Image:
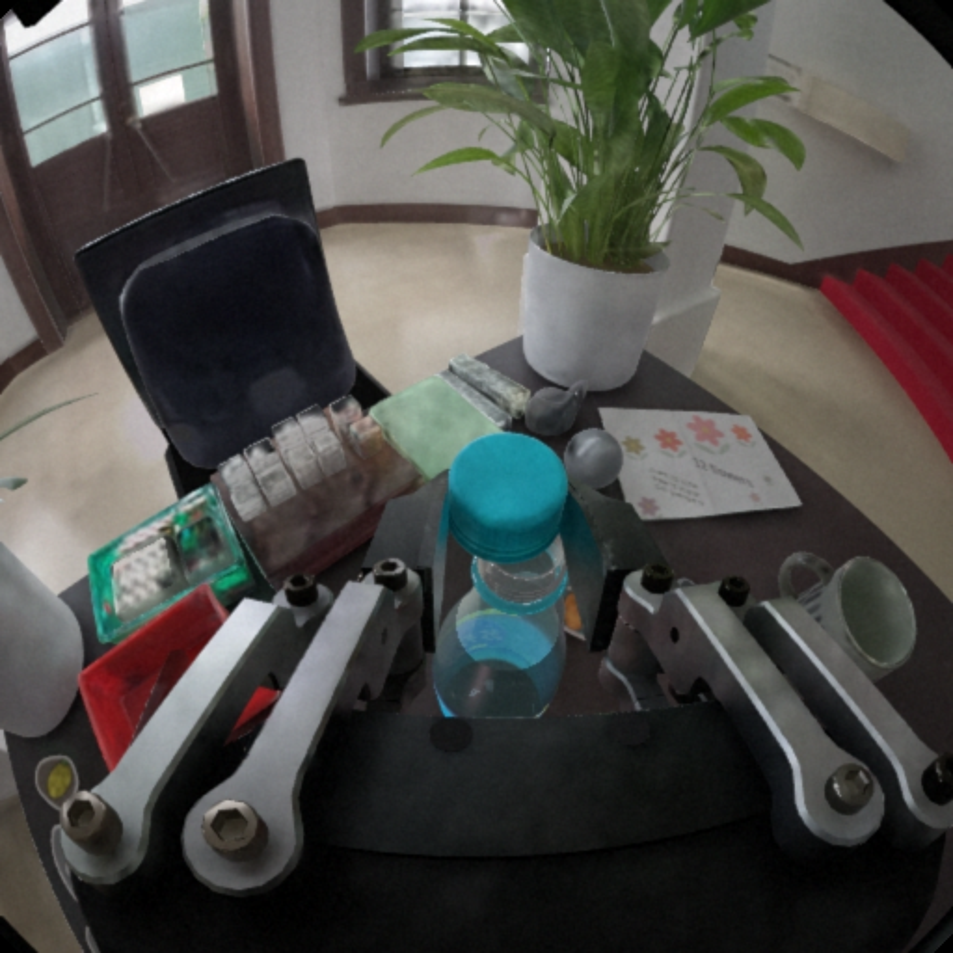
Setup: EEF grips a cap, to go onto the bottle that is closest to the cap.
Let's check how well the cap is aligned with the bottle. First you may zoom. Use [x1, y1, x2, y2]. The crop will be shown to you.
[380, 400, 620, 640]
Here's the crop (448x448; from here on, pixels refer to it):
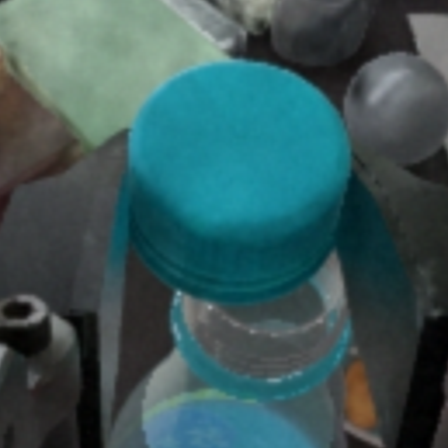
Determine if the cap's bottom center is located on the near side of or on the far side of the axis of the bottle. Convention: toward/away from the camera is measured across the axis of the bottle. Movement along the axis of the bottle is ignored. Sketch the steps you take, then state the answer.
Bottom at [232, 207], bottle at [272, 268]
Gap along the axis ≈ 5.2 mm
Pushed straight on, it lands at [230, 227]
Its miss has a component of 33.0 px to the far side
Scale that way ≈ 5.57 px/mm
Offset = 33.0 / 5.57 = 5.9 mm
Answer: far side
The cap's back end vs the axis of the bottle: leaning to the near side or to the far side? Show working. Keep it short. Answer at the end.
Bottom at [232, 207]
10 mm back along its center line: [237, 169]
If it were straight, that would be at [237, 166]
The difference has a component of 3.4 px to the near side
At about 5.71 px/mm, that's 3.4 / 5.71 = 0.6 mm
Its back end leans asin(0.6 / 10) = 3° that way, so its bottom points to the far side
Answer: near side
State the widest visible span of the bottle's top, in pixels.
161
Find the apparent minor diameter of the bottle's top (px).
137
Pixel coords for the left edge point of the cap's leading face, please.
[126, 189]
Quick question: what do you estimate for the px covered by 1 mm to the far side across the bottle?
5.7
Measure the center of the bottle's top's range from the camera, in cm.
12.7 cm
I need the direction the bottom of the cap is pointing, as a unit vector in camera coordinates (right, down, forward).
[-0.02, 0.59, 0.81]
